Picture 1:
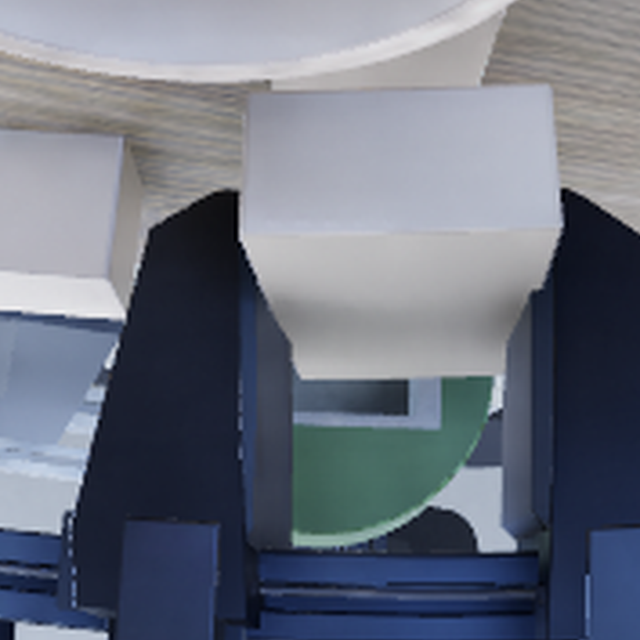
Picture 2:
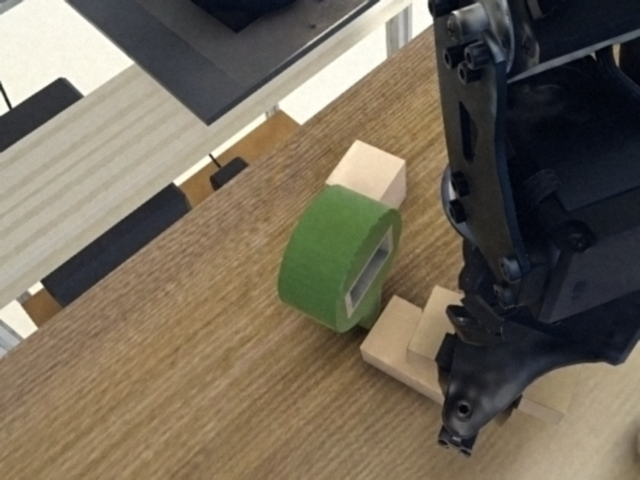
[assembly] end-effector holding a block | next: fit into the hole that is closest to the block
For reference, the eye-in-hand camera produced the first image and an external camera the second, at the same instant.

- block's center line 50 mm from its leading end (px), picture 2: [547, 373]
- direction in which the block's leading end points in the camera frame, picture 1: [0.07, 0.50, 0.86]
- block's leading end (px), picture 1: [406, 327]
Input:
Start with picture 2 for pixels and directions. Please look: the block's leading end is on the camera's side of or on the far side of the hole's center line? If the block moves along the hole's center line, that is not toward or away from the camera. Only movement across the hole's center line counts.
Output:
camera's side
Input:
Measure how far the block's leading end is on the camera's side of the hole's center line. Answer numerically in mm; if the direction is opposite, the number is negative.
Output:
+5.4
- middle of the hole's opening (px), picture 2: [370, 271]
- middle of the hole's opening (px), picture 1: [323, 363]
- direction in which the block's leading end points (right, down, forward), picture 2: [-0.89, -0.33, 0.32]
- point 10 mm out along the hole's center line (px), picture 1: [323, 349]
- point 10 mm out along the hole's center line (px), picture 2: [391, 281]
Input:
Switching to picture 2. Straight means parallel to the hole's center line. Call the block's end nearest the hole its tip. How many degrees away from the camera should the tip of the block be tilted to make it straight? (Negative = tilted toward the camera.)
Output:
2°
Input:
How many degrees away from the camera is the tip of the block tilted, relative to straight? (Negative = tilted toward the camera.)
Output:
-2°
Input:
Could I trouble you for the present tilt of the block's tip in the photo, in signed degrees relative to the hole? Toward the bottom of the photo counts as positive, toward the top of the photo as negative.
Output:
+5°
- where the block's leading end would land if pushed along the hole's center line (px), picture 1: [392, 372]
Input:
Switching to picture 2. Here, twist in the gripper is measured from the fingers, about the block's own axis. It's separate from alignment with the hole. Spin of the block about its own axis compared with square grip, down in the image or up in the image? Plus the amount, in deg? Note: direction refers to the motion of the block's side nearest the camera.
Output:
down, 1 degree
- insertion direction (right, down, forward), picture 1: [-0.02, 0.50, 0.87]
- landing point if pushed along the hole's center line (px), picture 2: [356, 292]
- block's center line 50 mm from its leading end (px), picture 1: [398, 197]
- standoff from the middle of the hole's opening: 29.1 mm
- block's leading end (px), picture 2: [420, 323]
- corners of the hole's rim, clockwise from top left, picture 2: [387, 233], [388, 253], [352, 310], [349, 292]
